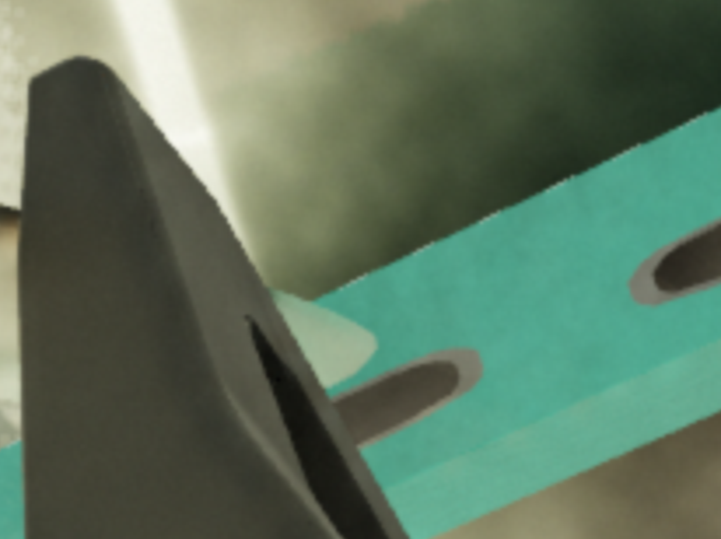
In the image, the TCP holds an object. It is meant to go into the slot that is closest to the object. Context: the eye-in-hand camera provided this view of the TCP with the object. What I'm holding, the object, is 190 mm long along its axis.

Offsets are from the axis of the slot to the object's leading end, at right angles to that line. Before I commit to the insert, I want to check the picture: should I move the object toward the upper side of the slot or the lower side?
Move it toward the lower side in the picture.

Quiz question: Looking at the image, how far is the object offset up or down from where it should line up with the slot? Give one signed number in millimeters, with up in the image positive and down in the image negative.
+1.8 mm
